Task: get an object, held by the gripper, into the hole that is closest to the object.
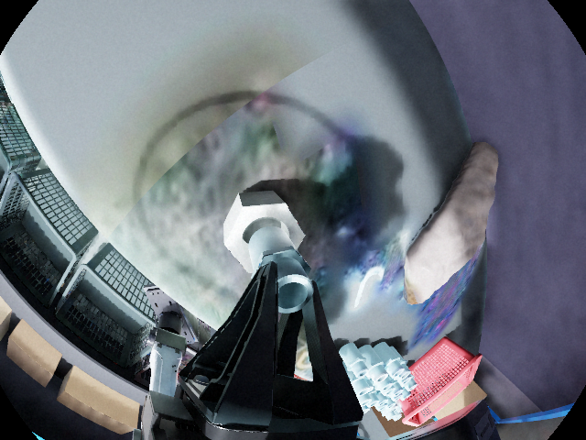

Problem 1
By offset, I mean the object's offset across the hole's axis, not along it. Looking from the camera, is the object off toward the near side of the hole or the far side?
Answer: Far side
